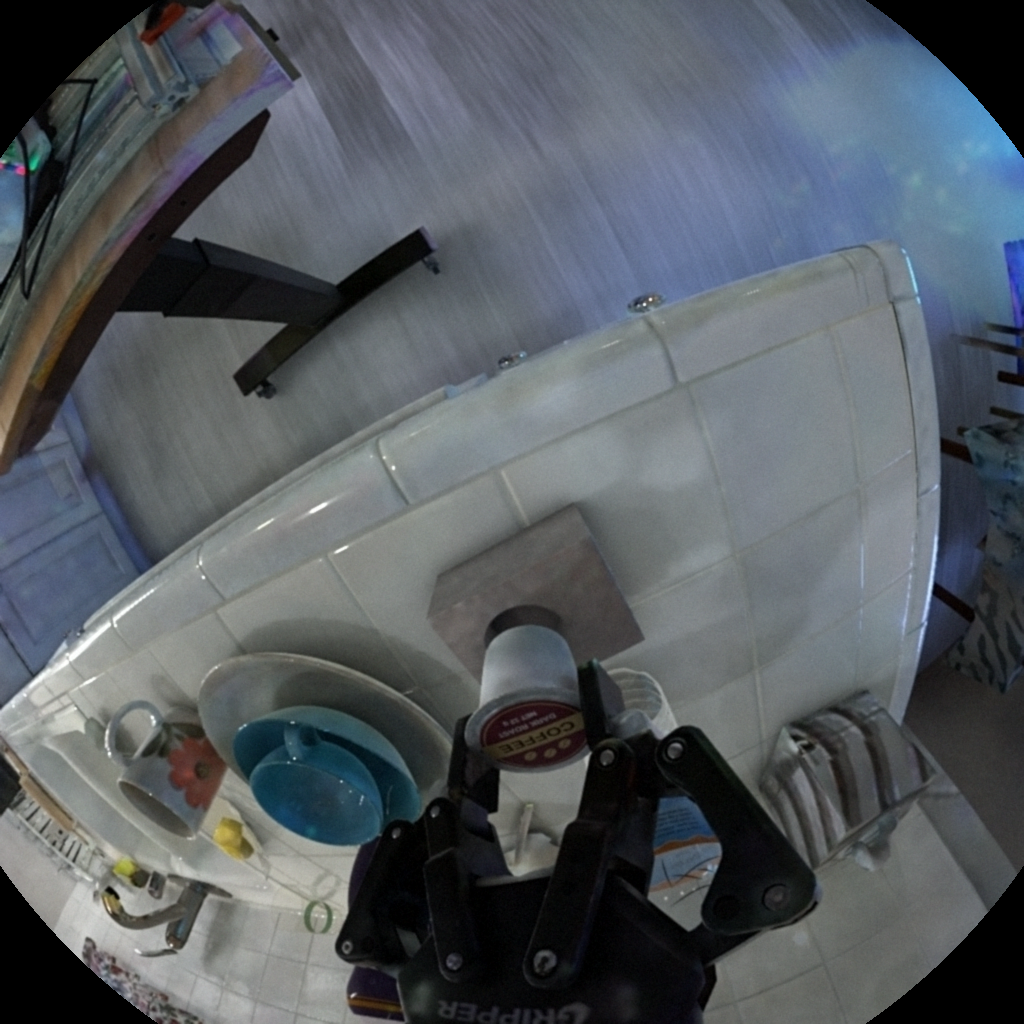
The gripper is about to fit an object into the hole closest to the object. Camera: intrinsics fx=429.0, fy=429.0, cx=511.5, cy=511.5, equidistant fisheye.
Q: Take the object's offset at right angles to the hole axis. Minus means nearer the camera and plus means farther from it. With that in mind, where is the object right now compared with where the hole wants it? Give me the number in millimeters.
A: -5.9 mm
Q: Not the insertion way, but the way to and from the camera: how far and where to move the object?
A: 5.9 mm farther from the camera
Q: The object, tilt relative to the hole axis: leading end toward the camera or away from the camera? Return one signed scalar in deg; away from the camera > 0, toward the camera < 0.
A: -2
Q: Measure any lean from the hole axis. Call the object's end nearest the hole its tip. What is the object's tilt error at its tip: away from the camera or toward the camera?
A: The tip is off by 2° toward the camera.
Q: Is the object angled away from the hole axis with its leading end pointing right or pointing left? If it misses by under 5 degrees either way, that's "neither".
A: neither
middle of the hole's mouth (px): [526, 640]
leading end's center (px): [527, 656]
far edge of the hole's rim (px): [529, 671]
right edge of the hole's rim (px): [569, 635]
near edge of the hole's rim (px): [523, 604]
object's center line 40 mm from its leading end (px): [535, 725]
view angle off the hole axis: 37 degrees
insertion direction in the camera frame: [-0.03, -0.34, 0.94]
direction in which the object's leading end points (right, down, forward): [-0.04, -0.37, 0.93]
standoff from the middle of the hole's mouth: 20.1 mm
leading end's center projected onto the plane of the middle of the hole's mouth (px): [525, 630]
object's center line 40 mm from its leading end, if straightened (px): [533, 723]
